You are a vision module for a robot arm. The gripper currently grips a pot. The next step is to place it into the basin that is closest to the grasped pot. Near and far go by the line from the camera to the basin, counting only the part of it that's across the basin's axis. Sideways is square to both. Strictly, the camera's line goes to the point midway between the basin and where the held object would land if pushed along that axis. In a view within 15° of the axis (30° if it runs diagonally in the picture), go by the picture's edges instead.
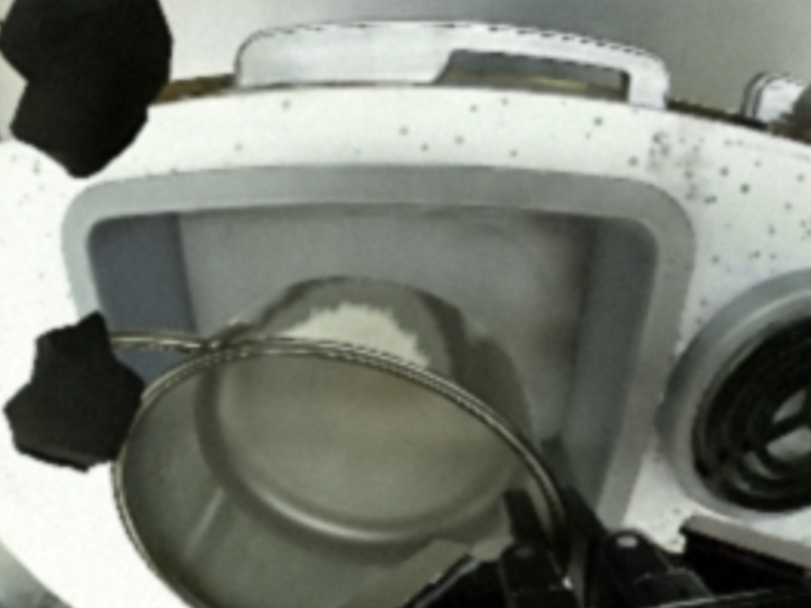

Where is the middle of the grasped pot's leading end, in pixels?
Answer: (364, 424)

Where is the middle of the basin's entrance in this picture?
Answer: (353, 394)

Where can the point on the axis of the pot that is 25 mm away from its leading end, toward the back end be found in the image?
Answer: (350, 470)

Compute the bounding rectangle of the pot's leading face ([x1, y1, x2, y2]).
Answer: [227, 286, 513, 526]

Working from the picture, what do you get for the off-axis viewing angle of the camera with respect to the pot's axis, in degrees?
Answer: 38

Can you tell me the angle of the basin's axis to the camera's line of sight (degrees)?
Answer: 35

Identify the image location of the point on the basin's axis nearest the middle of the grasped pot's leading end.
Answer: (338, 443)

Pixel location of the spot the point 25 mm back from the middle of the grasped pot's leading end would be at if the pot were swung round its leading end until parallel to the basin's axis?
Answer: (352, 470)

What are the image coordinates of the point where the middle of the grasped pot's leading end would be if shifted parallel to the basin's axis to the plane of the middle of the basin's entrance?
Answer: (377, 376)

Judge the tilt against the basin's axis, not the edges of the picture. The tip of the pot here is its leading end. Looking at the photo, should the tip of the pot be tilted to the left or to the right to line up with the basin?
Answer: To the left.

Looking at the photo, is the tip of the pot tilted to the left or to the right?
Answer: To the right.

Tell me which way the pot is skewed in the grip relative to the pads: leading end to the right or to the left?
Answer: right

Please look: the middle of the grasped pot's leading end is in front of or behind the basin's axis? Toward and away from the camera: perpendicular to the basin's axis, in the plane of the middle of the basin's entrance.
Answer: in front

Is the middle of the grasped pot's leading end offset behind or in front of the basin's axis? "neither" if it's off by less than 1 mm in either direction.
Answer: in front
